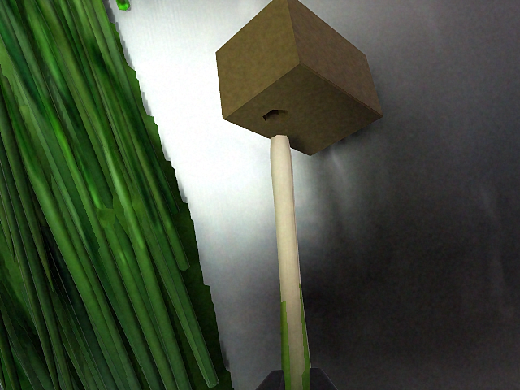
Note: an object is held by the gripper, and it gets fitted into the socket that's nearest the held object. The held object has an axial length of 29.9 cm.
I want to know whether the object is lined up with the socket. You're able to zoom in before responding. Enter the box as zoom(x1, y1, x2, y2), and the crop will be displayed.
zoom(190, 70, 340, 220)
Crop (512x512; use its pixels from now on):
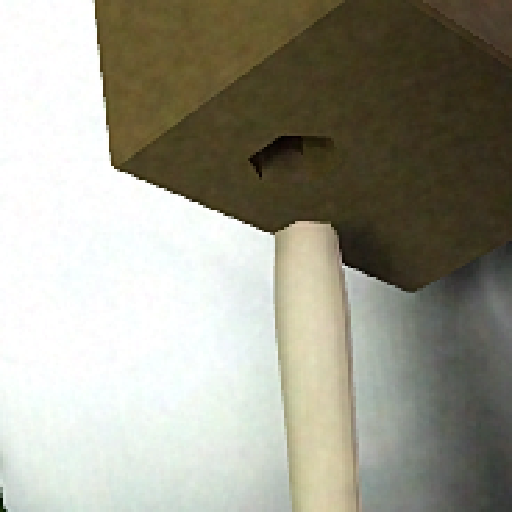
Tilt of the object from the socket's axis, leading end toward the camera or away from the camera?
toward
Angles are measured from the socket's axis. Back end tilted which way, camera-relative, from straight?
Away from the camera.
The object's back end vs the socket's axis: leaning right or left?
left
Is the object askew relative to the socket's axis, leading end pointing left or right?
right
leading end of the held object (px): (305, 223)
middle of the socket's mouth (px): (296, 160)
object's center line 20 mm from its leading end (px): (321, 427)
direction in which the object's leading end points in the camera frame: [-0.05, -0.95, 0.32]
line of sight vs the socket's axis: 57°
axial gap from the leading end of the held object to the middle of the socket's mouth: 7.1 mm
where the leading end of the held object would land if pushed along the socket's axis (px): (295, 159)
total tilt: 6°
